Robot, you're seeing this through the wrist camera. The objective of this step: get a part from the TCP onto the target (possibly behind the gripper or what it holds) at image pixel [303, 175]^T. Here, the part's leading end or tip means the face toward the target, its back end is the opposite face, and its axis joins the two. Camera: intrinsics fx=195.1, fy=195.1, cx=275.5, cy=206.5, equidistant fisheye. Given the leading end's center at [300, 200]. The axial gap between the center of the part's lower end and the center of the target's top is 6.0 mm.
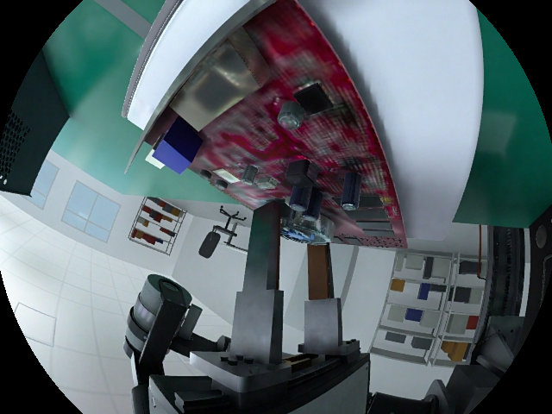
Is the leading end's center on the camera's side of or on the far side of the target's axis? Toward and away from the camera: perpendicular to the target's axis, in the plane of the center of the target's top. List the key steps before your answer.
Leading end at [300, 200], target at [303, 175]
Gap along the axis ≈ 6.0 mm
Pushed straight on, it lands at [302, 190]
Its miss has a component of 14.6 px away from the camera
Scale that way ≈ 0.87 px/mm
Offset = 14.6 / 0.87 = 16.8 mm
Answer: far side
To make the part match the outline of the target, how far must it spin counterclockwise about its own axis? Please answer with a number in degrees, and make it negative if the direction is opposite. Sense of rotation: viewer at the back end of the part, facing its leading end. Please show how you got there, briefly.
Across its leading end, its midline runs from [238, 204] to [410, 194]
Matched to the target, that would run from [235, 202] to [410, 197]
So it's rolled about 3° counterclockwise
Answer: -3
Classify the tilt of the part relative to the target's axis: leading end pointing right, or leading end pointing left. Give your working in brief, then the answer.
Leading end at [300, 200]
10 mm back along its center line: [295, 217]
If it were straight, that would be at [294, 217]
The difference has a component of 0.8 px right
At about 1.92 px/mm, that's 0.8 / 1.92 = 0.4 mm
Its back end leans asin(0.4 / 10) = 2° that way, so its leading end points left
Answer: left
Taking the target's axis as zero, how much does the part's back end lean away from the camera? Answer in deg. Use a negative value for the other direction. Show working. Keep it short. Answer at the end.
If it were straight, the part would be seen about 69° from end-on
It's seen about 68° from end-on
Its back end leans 69 - 68 = 1° towards the camera, so its leading end points away from the camera
Answer: -1
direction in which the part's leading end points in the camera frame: [0.27, -0.91, 0.31]
